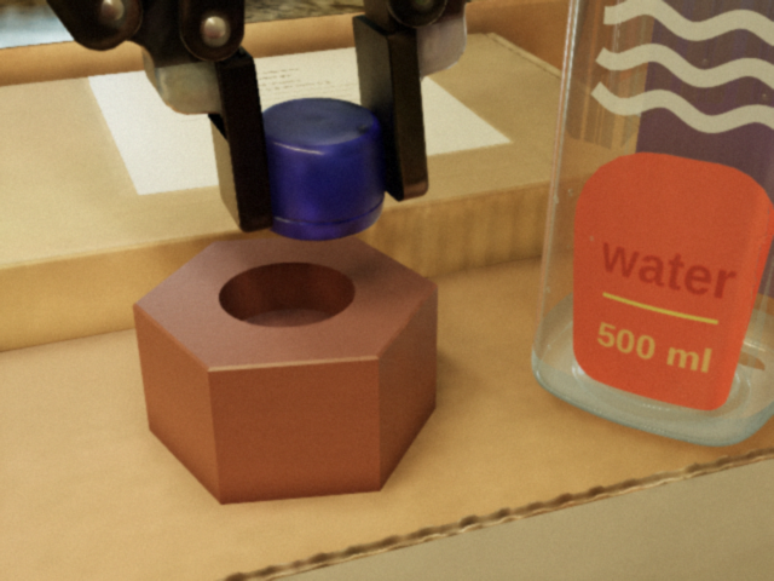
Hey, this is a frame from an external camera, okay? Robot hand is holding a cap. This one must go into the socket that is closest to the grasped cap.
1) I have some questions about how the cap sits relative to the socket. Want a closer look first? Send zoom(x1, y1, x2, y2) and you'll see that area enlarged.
zoom(120, 30, 430, 340)
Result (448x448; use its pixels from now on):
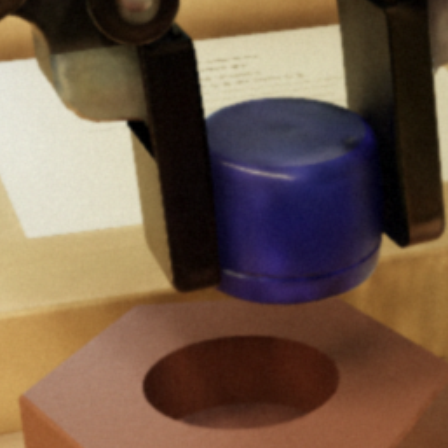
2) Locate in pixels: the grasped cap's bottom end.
(285, 258)
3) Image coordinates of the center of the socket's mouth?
(241, 379)
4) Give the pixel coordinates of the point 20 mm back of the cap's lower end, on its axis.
(283, 140)
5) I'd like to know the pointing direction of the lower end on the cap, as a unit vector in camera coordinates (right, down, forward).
[-0.02, 0.84, 0.55]
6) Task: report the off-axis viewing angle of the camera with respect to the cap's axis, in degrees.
60.9 degrees
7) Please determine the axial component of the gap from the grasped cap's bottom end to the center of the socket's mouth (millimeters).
21 mm
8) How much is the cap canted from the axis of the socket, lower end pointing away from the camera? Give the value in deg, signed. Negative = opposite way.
5.1
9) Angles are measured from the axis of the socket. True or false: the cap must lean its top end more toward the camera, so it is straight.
False
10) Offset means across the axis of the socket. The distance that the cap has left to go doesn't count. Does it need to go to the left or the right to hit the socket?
left
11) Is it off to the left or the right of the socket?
right
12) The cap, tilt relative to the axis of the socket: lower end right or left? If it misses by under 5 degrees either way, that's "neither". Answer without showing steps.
neither
